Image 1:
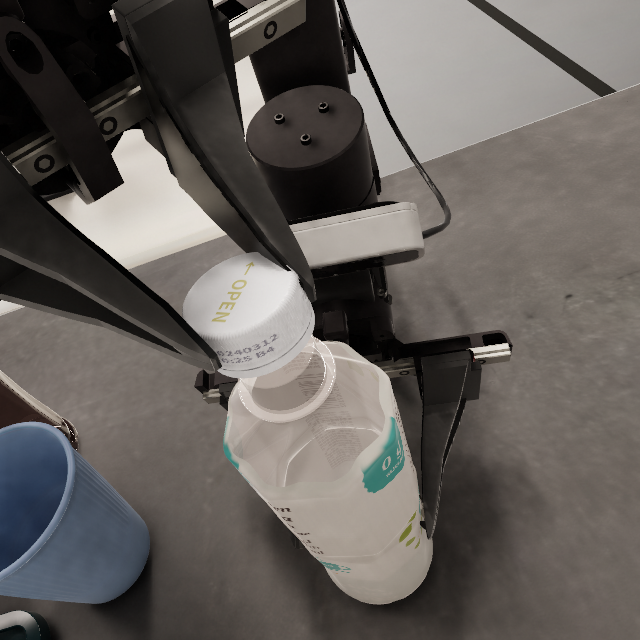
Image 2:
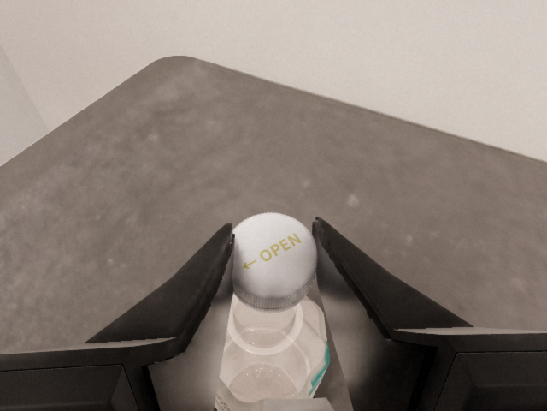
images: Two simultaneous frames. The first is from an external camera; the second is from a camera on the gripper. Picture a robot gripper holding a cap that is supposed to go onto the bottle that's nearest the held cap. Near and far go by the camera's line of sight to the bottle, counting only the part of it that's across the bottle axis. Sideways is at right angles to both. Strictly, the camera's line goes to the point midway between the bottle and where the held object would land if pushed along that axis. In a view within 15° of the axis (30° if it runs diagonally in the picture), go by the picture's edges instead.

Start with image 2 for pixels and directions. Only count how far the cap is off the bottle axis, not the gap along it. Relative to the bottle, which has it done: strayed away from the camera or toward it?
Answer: away
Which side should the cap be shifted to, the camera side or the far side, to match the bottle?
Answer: The camera side, 4 mm.
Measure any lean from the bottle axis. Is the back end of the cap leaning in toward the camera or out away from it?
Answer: toward
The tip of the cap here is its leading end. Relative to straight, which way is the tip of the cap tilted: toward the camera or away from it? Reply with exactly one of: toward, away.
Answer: away
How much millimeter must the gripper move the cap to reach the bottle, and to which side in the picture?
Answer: 2 mm to the left
